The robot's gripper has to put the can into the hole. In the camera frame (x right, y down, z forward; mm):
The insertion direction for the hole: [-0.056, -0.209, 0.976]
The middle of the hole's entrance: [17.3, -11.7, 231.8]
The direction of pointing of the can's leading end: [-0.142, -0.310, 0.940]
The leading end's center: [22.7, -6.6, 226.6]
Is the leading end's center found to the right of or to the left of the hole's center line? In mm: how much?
Right, 5.1 mm
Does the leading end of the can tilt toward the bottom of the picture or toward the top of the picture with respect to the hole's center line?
Up
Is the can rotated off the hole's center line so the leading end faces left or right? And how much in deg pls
Left, 5 degrees
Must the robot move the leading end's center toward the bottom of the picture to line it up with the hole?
No
